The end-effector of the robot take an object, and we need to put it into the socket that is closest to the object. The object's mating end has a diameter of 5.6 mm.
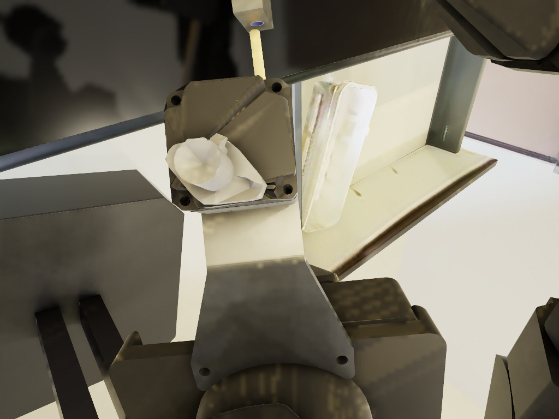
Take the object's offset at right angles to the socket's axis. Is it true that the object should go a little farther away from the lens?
No
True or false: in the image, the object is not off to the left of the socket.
False
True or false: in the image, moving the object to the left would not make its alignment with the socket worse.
False
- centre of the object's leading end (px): (254, 30)
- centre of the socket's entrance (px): (257, 23)
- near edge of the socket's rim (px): (256, 21)
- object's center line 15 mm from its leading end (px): (258, 60)
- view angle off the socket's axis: 73.2°
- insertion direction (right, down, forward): [-0.12, -0.97, -0.21]
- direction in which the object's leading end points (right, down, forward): [-0.12, -0.97, -0.20]
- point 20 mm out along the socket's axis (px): (261, 64)
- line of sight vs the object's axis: 73.5°
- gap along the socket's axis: 2 mm
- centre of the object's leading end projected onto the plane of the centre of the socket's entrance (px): (253, 26)
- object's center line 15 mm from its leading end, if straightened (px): (258, 60)
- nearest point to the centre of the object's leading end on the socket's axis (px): (257, 27)
